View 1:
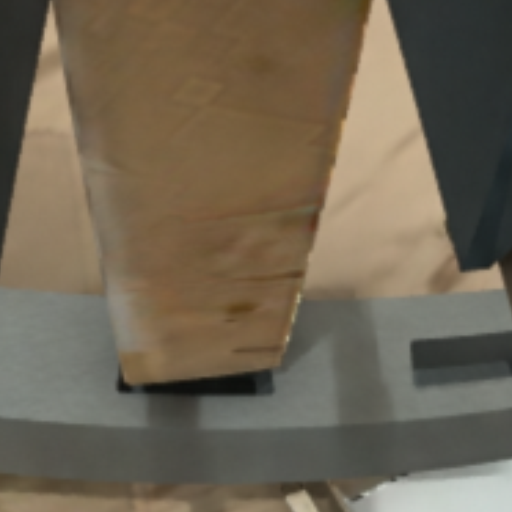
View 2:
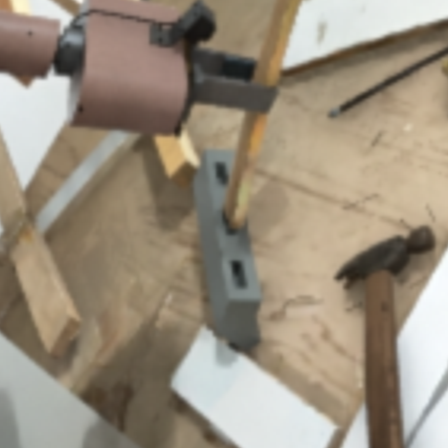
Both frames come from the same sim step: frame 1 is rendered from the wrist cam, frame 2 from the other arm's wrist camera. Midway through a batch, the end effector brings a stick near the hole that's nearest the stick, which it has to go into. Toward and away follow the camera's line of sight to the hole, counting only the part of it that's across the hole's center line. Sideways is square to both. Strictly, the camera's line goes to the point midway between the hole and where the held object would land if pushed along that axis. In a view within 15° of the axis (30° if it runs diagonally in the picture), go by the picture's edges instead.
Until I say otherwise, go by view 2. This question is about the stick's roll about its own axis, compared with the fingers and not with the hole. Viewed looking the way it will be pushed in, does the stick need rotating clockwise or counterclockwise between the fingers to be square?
clockwise
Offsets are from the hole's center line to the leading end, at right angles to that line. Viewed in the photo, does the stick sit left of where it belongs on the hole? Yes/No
No
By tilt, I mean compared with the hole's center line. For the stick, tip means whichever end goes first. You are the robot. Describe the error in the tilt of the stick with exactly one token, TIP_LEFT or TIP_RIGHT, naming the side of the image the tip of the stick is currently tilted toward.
TIP_RIGHT
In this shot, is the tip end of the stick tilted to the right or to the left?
It's tilted to the right.
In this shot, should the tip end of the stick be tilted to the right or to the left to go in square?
It should be tilted to the left.
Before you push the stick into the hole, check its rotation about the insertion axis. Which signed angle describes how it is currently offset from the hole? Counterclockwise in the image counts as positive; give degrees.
+7°
